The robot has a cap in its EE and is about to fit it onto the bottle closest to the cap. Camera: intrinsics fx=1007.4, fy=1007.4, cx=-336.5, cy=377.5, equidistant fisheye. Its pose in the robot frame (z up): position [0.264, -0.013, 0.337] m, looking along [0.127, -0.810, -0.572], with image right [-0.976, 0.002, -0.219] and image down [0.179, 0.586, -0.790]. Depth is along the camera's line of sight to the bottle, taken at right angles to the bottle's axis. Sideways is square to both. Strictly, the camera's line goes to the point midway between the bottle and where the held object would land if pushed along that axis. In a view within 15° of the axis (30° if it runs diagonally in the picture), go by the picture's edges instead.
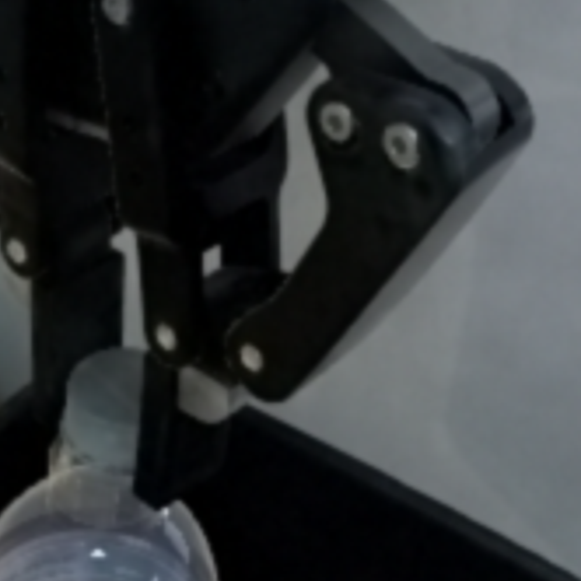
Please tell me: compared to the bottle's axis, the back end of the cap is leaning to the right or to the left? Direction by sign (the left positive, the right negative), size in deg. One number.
0
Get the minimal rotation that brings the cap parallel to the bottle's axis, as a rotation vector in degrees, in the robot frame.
[0, 0, 0]
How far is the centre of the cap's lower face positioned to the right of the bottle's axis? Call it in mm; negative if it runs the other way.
+4
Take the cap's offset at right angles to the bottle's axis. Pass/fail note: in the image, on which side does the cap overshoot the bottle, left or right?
Right
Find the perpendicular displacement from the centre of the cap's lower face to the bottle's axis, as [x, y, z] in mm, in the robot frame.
[5.5, 3.3, 0.0]
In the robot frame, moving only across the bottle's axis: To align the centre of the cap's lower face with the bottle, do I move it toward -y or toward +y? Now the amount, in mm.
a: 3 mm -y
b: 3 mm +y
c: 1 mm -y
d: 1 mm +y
b
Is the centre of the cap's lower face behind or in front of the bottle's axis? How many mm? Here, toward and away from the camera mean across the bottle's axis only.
behind, 5 mm
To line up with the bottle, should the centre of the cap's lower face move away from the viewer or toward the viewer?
toward
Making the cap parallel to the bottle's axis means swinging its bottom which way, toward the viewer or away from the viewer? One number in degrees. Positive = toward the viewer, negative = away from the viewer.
0
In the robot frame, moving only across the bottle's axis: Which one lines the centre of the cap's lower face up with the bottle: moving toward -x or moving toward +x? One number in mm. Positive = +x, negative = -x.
+5
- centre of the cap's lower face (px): (127, 429)
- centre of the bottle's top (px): (108, 454)
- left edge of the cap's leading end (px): (60, 424)
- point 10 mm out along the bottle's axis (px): (111, 418)
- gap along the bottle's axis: 3 mm
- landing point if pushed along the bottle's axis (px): (126, 440)
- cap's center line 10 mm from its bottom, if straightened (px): (130, 392)
